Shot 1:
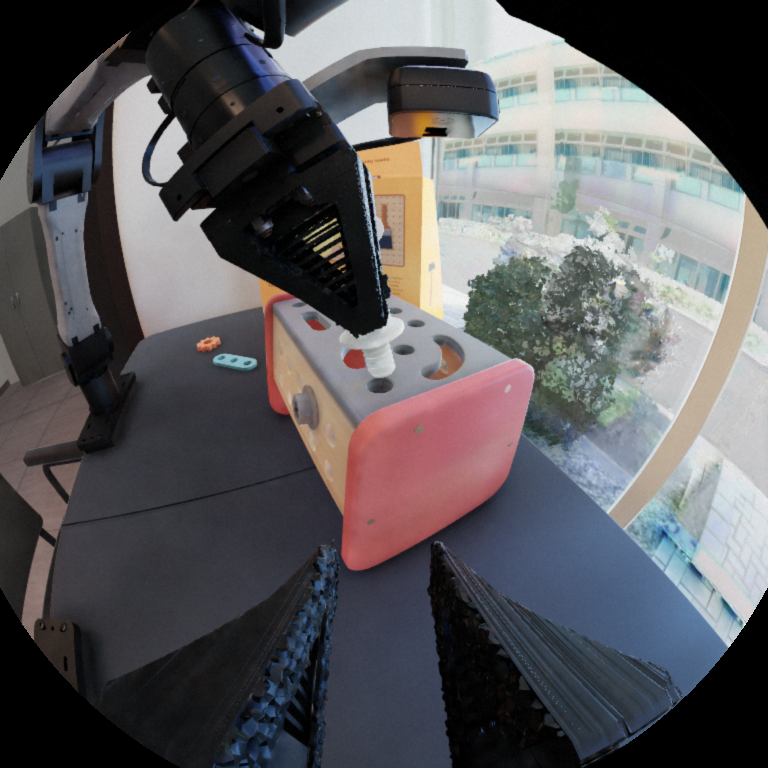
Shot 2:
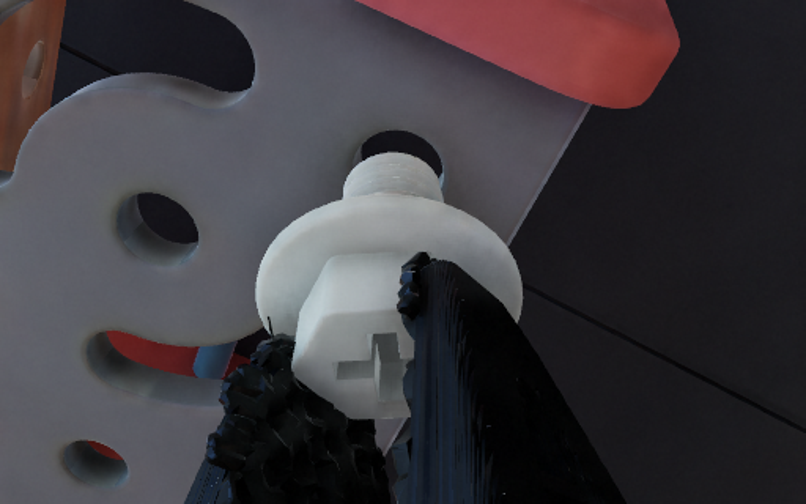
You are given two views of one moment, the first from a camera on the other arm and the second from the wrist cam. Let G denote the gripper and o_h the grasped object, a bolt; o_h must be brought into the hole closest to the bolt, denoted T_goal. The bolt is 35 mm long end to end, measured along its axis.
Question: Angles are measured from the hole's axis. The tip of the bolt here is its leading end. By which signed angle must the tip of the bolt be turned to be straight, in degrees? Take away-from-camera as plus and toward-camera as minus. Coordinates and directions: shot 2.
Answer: +10°

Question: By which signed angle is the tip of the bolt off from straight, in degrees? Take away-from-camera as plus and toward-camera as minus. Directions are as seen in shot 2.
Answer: -10°

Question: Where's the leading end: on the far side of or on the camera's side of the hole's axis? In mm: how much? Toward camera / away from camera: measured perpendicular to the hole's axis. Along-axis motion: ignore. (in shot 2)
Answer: camera's side, 3.4 mm

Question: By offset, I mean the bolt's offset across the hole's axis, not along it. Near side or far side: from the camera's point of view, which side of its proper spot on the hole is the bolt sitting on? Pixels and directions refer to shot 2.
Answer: Near side

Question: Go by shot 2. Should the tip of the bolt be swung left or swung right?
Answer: It should be swung right.
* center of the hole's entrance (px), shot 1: x=379, y=385
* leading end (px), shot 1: x=383, y=372
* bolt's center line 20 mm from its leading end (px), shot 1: x=374, y=339
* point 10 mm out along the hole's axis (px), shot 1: x=379, y=370
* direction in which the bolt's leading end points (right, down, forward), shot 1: [0.23, 0.83, 0.51]
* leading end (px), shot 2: x=394, y=183
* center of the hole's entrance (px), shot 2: x=397, y=174
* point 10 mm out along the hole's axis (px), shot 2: x=388, y=201
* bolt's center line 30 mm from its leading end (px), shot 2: x=388, y=332
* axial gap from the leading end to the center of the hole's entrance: 10.4 mm
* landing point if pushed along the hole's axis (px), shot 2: x=403, y=157
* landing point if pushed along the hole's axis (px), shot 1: x=383, y=387

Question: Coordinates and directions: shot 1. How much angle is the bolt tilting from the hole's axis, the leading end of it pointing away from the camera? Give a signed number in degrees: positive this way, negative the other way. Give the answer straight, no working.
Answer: -2

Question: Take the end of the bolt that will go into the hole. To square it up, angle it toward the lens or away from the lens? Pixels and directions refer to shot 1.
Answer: Away from the lens
